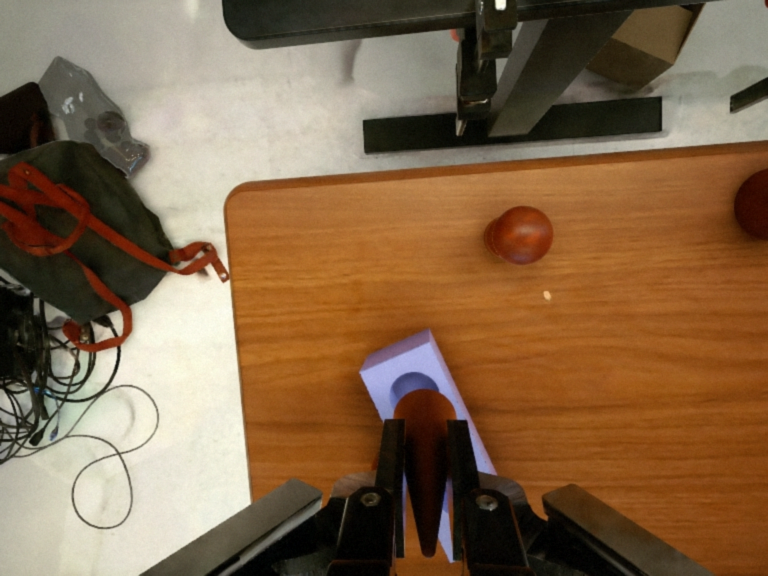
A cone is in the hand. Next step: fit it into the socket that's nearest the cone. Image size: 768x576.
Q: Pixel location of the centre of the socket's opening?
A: (414, 396)
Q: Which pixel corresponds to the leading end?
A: (424, 419)
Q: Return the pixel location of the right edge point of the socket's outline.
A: (440, 398)
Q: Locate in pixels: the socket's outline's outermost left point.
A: (389, 395)
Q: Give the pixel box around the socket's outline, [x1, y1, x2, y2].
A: [389, 372, 439, 421]
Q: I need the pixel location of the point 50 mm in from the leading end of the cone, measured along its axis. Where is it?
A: (426, 490)
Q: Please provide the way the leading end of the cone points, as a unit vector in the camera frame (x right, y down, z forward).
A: [0.08, -0.11, 0.99]
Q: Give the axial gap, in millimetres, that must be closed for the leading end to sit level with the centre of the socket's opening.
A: 56.6 mm
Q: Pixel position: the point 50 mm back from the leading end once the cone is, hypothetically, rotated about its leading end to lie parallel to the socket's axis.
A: (424, 487)
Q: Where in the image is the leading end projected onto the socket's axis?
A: (411, 444)
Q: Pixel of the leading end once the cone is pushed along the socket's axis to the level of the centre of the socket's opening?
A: (424, 377)
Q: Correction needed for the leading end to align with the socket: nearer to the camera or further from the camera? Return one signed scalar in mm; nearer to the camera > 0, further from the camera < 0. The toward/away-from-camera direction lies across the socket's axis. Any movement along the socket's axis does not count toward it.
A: -10.7
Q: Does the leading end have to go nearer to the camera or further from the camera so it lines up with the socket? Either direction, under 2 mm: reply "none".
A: further
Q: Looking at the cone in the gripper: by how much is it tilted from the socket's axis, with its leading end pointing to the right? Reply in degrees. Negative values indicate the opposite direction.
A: -0.6
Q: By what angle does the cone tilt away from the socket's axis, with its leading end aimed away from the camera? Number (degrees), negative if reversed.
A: -1.0
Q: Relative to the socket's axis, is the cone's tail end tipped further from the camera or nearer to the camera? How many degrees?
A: further, 1.0 degrees
